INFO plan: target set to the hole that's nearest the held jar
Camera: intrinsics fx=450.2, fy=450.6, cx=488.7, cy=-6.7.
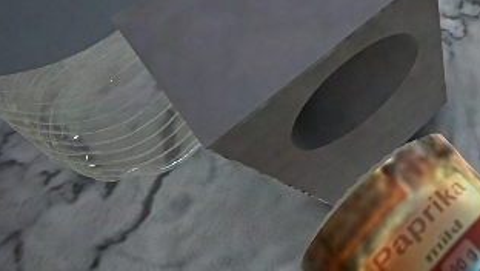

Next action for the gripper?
Swing the held jar's back end 3 deg further from the camera, pivoting on its leading end. Move the held jar 15.4 mm to the right and 5.7 mm further from the camera. Then slide it straight in.
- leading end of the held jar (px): (372, 192)
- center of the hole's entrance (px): (361, 91)
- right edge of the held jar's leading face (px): (427, 137)
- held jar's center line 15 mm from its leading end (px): (410, 236)
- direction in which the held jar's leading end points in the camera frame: [-0.73, -0.57, 0.37]
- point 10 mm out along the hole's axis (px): (382, 114)
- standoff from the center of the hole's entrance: 25.8 mm
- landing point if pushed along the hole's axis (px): (313, 123)
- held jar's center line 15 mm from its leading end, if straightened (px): (410, 237)
